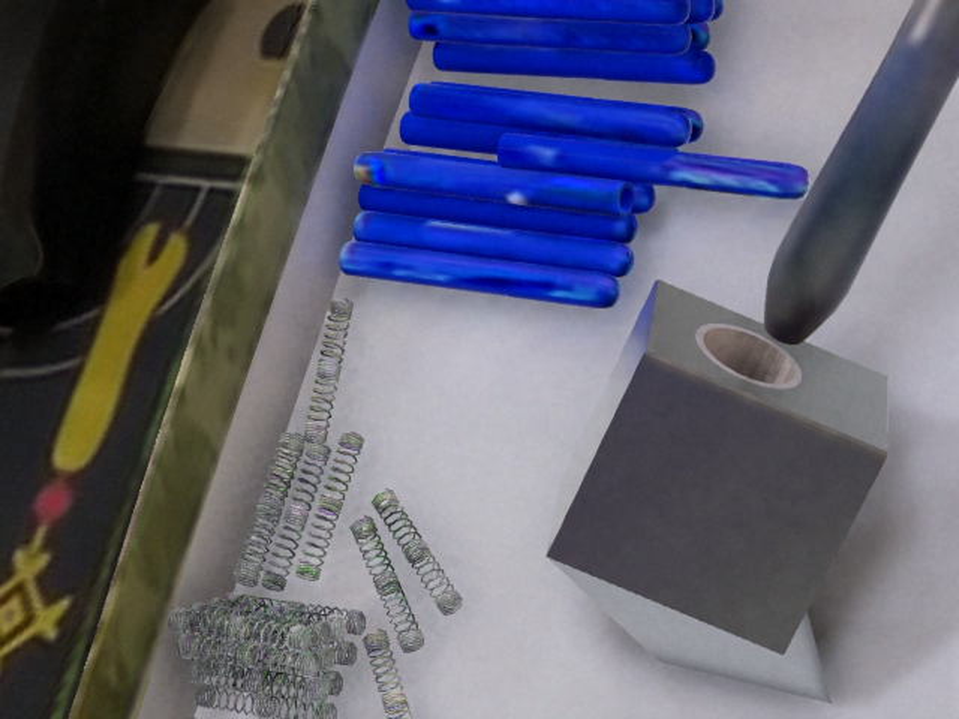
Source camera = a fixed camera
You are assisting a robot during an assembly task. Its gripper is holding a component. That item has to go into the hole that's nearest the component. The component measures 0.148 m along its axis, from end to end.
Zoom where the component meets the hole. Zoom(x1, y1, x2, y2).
zoom(539, 20, 959, 440)
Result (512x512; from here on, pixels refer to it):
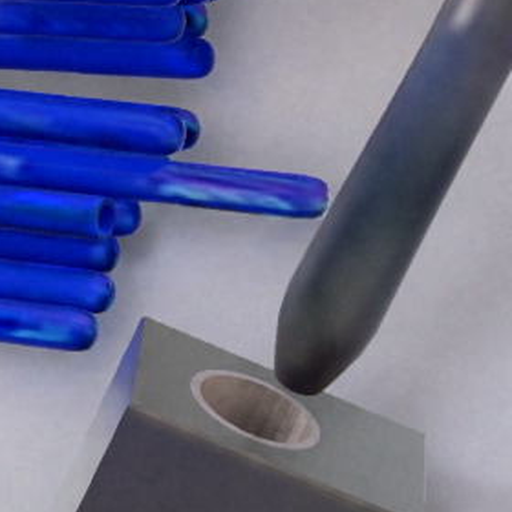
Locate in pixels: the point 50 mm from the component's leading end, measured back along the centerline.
(461, 57)
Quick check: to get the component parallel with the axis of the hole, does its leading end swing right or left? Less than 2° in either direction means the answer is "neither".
neither
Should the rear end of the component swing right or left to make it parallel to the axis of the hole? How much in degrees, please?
0°
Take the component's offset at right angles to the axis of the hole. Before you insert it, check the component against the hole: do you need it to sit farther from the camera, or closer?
Closer
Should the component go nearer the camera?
Yes
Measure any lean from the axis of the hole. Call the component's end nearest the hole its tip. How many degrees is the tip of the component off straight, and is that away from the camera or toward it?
2°, away from the camera
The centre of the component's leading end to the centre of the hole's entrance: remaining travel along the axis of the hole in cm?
0.35 cm
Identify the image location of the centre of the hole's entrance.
(255, 409)
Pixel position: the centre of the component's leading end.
(294, 385)
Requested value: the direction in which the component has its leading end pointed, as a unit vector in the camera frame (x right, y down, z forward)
[-0.38, 0.81, 0.45]
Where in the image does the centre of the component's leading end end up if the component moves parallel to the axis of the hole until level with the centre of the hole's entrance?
(283, 408)
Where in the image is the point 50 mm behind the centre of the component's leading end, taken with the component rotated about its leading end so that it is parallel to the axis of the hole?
(461, 52)
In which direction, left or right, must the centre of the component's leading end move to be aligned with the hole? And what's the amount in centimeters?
Left, 0.31 cm
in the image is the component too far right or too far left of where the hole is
too far right
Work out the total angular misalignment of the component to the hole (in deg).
2°
